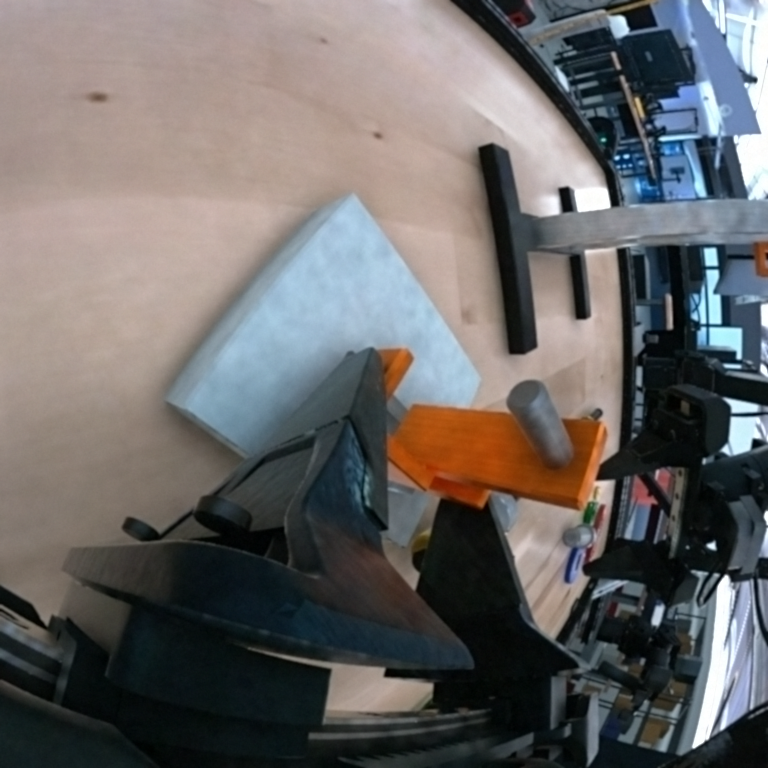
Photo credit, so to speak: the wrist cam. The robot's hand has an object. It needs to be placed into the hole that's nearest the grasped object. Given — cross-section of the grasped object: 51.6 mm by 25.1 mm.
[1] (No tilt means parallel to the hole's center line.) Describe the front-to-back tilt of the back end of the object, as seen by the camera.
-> Leaning toward the camera
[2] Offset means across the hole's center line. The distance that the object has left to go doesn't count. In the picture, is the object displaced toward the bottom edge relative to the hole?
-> No
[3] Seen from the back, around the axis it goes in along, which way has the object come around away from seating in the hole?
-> Clockwise
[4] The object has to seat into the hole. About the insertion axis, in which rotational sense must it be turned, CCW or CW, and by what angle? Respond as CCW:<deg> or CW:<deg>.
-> CCW:2.3
